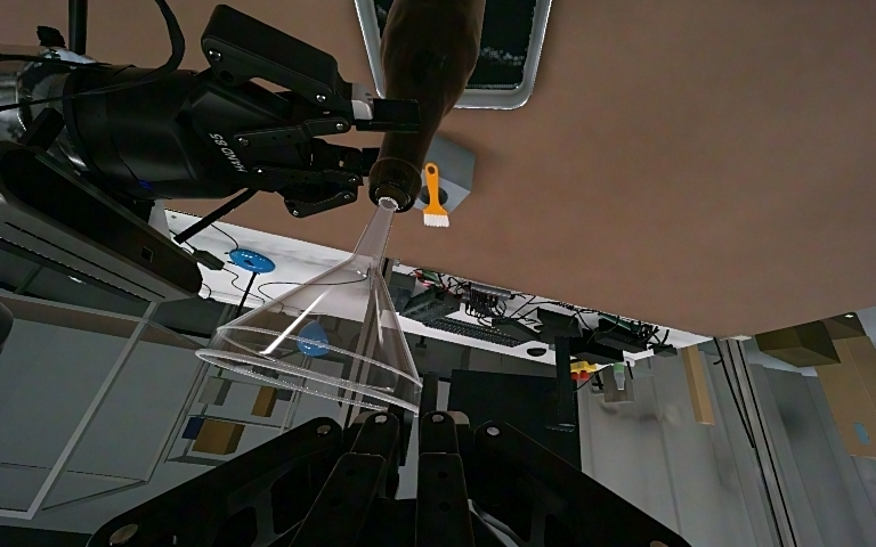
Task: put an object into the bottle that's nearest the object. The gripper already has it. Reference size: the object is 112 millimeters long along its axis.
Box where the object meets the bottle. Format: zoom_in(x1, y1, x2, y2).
zoom_in(320, 150, 440, 270)
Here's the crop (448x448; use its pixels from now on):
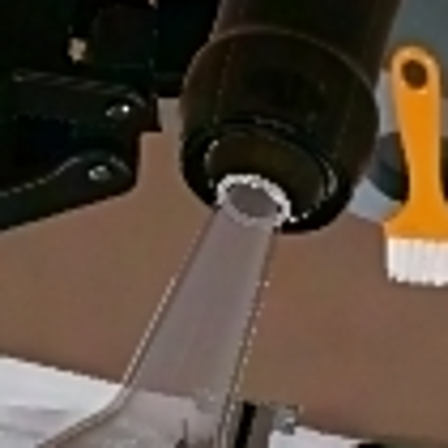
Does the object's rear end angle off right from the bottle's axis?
No
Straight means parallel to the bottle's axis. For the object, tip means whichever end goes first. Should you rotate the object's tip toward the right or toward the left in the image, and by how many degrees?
Toward the left, 5°
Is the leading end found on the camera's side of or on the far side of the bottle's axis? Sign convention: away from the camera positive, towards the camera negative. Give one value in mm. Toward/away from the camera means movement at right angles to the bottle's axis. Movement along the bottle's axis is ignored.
3.0
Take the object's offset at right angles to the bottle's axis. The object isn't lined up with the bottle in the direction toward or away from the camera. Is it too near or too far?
Too far
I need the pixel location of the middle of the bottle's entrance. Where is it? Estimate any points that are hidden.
(264, 180)
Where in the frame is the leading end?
(254, 198)
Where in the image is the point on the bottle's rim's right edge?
(324, 198)
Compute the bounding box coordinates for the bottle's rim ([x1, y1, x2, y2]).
[203, 137, 324, 219]
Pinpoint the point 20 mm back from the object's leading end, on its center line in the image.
(217, 294)
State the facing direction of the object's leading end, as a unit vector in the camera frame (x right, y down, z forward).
[0.22, -0.86, 0.46]
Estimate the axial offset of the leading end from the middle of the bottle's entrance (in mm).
1.7
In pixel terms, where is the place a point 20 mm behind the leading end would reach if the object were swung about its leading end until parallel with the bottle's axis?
(228, 298)
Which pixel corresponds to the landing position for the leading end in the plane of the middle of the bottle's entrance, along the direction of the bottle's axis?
(257, 190)
